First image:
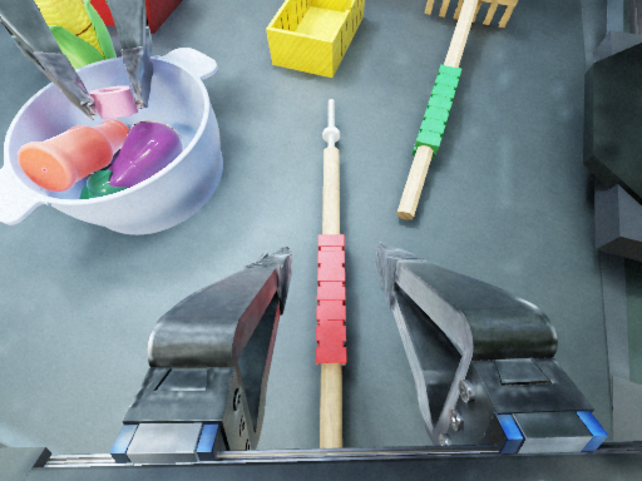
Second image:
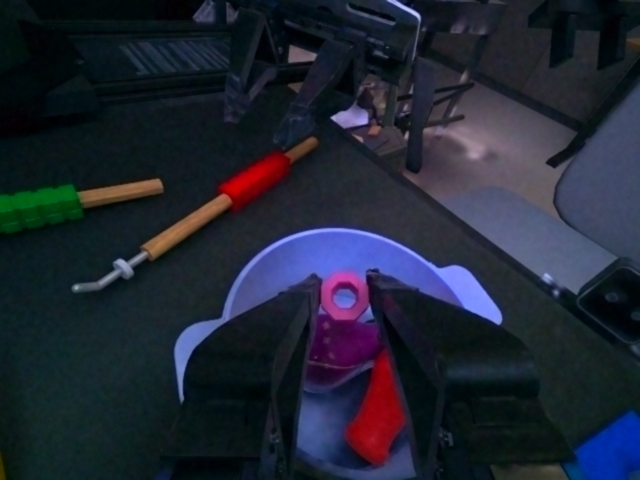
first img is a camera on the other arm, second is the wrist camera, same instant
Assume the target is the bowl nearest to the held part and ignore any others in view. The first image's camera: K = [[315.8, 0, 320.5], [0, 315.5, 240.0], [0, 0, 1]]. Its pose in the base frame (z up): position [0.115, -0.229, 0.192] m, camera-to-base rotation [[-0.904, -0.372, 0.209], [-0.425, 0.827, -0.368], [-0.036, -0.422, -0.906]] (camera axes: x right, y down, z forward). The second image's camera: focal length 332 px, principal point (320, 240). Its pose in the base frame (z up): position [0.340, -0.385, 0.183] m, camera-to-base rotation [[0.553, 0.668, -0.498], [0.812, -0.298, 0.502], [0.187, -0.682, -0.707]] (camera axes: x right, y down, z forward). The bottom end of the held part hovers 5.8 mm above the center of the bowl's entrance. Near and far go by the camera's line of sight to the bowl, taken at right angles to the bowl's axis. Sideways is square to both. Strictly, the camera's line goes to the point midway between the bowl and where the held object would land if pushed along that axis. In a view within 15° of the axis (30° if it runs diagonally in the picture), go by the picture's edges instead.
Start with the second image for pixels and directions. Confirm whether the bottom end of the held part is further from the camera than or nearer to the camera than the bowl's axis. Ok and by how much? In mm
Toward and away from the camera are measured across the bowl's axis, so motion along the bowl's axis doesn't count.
2.1 mm further
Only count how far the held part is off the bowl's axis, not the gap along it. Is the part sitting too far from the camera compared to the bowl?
Yes
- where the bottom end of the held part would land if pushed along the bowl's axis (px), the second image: (341, 307)
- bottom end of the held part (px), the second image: (344, 300)
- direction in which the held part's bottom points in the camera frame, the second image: [0.06, 0.33, 0.94]
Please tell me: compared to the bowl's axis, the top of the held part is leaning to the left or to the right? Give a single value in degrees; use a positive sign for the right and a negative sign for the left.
-1.7
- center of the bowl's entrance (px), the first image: (110, 120)
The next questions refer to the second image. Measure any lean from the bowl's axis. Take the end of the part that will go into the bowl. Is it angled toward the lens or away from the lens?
Away from the lens
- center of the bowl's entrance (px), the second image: (359, 320)
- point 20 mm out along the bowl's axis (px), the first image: (86, 92)
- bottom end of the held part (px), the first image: (119, 113)
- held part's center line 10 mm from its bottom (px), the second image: (344, 296)
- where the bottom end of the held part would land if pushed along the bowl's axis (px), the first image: (125, 121)
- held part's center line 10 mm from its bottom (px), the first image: (112, 95)
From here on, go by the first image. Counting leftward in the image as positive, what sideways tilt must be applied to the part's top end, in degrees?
17.6°
